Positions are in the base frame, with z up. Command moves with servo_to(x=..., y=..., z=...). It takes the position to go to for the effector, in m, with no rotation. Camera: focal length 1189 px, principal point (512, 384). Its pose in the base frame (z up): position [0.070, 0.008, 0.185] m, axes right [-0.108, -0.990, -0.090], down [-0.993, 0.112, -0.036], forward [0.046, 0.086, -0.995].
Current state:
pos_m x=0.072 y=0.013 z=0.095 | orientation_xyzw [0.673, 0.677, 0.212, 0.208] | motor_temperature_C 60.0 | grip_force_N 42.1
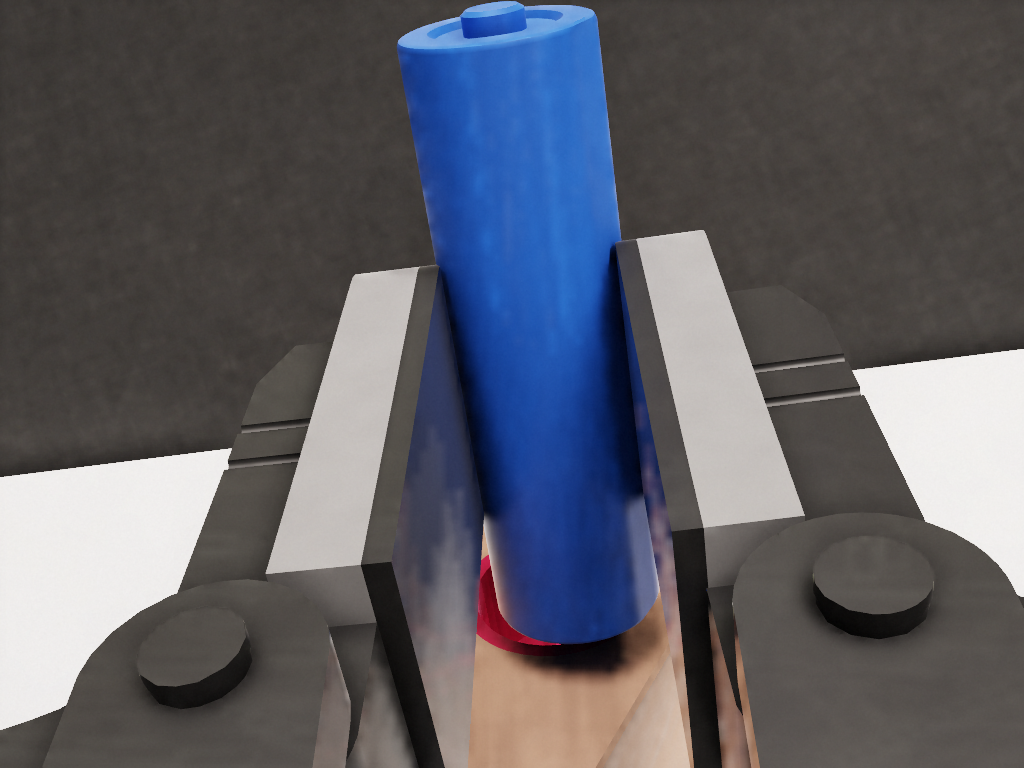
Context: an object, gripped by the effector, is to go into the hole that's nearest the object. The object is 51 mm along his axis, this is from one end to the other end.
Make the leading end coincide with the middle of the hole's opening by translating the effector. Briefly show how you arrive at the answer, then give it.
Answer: Now at x=0.072 y=0.013 z=0.095
Move by x=0.000 y=0.003 z=-0.007
x: 0.072 + 0.000 = 0.072
y: 0.013 + 0.003 = 0.016
z: 0.095 - 0.007 = 0.088
Answer: servo_to(x=0.072, y=0.016, z=0.088)
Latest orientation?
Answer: [0.673, 0.677, 0.212, 0.208]
